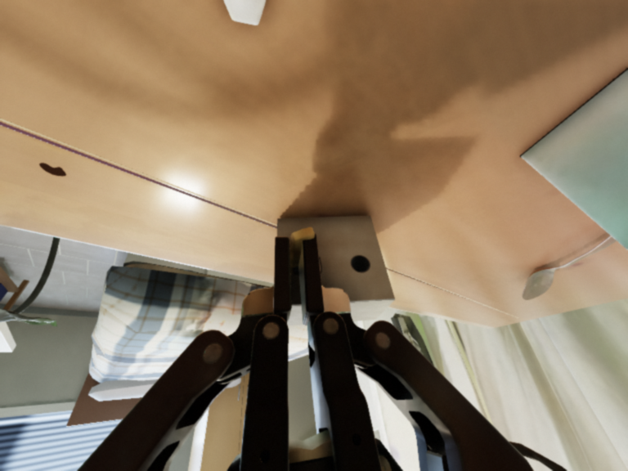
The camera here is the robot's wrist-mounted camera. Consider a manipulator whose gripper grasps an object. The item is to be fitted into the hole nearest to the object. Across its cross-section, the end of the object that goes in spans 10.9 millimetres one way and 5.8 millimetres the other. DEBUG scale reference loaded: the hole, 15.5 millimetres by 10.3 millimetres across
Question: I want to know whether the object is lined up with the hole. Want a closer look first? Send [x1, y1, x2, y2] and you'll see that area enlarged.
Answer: [230, 200, 330, 300]
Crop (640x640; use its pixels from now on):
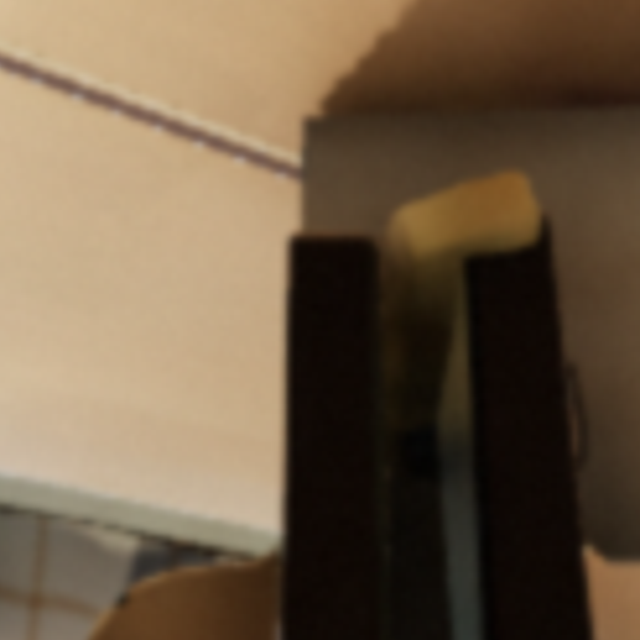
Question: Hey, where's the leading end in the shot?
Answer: [433, 405]
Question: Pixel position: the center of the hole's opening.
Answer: [488, 423]
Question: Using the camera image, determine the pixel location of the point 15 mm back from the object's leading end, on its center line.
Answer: [451, 304]
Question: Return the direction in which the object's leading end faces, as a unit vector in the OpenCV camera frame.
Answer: [-0.15, 0.63, 0.76]
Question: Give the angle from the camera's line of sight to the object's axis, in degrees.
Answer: 32
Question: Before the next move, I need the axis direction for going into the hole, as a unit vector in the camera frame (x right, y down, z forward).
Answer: [-0.04, 0.58, 0.81]
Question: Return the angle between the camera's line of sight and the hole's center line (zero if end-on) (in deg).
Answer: 28
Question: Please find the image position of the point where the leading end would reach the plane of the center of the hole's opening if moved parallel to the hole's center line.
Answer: [433, 415]
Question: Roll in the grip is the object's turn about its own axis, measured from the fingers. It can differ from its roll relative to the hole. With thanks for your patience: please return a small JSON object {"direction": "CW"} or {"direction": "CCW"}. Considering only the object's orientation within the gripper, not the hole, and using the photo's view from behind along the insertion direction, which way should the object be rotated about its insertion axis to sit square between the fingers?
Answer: {"direction": "CW"}
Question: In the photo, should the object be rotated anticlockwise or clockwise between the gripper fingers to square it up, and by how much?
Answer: It should be rotated 16° clockwise between the fingers.
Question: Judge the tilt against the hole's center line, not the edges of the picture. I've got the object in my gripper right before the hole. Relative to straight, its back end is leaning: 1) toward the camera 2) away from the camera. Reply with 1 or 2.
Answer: 2
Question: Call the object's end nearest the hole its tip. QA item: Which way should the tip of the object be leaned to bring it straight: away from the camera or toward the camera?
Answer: The tip should be leaned 4° away from the camera.
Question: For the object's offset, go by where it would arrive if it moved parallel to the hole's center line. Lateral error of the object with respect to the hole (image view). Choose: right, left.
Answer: Left
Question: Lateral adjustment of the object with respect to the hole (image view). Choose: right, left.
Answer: Right
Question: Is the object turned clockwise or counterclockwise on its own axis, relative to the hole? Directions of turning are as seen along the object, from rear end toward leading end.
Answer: Counterclockwise
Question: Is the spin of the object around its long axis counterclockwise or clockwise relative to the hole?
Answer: Counterclockwise
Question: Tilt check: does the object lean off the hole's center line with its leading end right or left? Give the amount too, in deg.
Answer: 7 deg left
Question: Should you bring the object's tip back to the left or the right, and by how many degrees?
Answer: The right, 7°
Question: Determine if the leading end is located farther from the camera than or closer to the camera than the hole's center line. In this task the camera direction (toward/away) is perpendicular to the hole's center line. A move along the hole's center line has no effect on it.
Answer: Farther
